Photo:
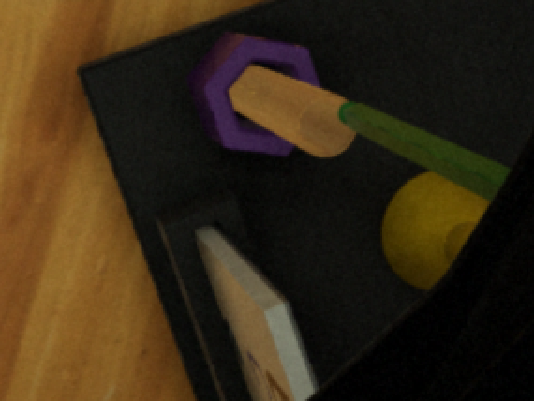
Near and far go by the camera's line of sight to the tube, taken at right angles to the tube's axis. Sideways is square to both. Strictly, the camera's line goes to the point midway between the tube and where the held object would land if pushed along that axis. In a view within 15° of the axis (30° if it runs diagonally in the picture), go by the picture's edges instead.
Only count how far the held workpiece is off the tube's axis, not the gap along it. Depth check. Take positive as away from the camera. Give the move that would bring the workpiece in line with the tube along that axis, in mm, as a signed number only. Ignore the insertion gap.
-2
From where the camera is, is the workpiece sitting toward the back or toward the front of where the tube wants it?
back
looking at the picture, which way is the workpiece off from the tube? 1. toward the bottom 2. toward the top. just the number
2
